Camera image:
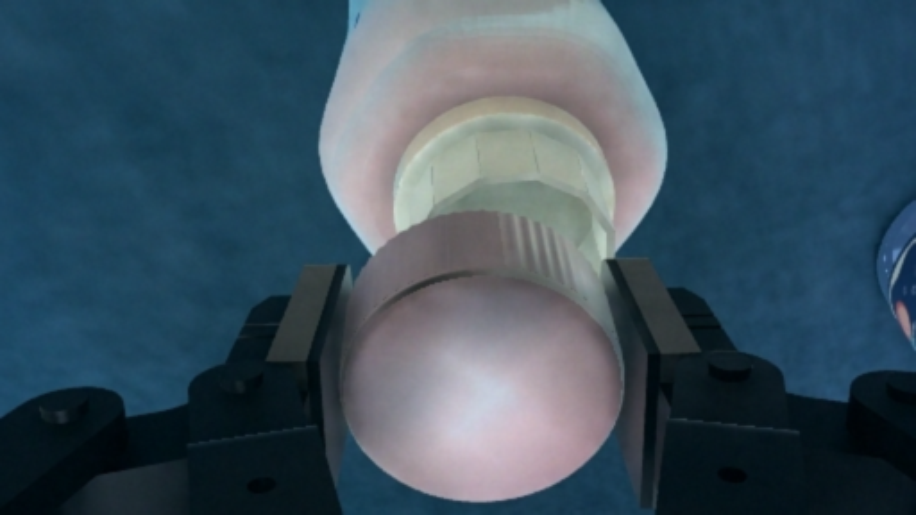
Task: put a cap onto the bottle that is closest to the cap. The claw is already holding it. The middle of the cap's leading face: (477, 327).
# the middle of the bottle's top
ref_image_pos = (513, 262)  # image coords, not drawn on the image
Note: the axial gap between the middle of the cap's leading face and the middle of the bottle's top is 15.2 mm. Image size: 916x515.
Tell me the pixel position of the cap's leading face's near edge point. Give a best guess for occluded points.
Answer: (459, 209)
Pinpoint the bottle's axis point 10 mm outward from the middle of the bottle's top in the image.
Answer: (519, 299)
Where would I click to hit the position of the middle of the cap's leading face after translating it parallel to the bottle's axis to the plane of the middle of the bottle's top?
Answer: (470, 268)
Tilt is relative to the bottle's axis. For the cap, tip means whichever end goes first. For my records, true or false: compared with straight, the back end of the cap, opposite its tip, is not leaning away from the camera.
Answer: True
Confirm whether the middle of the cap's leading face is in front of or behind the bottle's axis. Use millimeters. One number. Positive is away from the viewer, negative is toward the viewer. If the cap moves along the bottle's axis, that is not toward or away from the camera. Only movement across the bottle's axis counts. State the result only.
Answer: 0.2
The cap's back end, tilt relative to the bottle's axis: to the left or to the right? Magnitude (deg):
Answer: left, 1°
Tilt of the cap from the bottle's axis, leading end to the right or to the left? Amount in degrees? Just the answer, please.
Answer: right, 1°
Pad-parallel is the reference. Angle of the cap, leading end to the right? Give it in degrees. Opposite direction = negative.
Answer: -1
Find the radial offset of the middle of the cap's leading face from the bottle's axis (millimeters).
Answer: 7.1 mm
